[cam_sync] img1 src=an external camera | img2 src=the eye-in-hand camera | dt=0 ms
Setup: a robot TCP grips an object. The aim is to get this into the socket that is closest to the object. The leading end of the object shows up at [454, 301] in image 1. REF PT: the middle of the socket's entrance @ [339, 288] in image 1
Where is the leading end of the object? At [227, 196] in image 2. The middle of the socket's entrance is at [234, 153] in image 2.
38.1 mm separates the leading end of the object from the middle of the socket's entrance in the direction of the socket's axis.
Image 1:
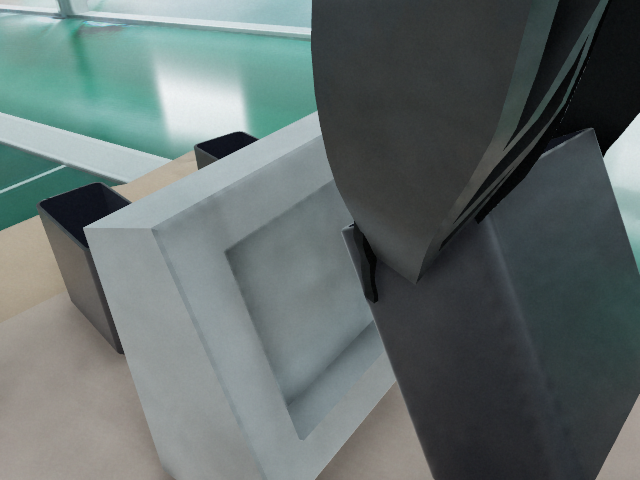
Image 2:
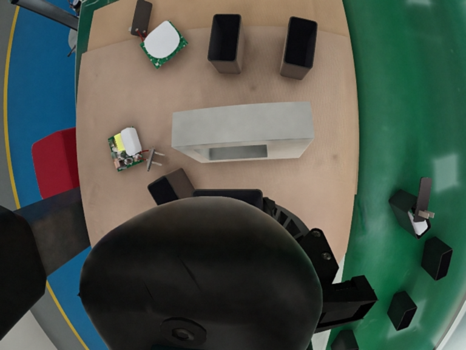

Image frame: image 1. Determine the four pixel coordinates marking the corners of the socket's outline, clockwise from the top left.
[223, 250], [373, 152], [417, 313], [300, 443]

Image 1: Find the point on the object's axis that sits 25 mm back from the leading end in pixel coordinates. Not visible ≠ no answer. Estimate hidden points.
[571, 288]

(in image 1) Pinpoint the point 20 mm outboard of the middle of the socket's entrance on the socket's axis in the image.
[402, 294]

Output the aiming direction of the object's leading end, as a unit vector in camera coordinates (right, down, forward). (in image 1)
[-0.67, 0.18, 0.73]

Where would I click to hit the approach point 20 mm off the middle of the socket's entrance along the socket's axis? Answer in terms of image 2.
[234, 175]

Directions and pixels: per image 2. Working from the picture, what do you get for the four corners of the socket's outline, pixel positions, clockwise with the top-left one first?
[192, 149], [267, 144], [267, 157], [209, 160]

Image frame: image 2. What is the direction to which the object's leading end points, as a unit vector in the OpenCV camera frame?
[0.00, -0.95, 0.32]

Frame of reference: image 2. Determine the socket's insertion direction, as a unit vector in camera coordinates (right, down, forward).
[-0.03, -0.99, 0.11]

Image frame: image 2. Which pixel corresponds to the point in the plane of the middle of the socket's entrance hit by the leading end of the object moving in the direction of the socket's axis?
[226, 153]

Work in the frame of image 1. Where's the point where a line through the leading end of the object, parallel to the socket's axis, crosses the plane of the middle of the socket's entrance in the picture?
[321, 287]

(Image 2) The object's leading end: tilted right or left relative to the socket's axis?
right

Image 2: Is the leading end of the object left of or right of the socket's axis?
left

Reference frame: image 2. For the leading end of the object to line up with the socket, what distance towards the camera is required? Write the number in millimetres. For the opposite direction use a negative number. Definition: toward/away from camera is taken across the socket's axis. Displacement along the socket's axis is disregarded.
-2.9

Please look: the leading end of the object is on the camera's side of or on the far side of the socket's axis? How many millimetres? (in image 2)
camera's side, 2.9 mm

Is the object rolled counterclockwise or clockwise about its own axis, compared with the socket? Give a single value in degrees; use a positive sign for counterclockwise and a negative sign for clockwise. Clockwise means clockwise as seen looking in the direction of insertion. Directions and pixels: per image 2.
-9

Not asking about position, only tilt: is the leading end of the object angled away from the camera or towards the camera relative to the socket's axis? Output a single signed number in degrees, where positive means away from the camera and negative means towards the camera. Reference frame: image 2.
+12

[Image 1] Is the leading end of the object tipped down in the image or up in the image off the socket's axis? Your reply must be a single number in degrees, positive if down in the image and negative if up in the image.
+10
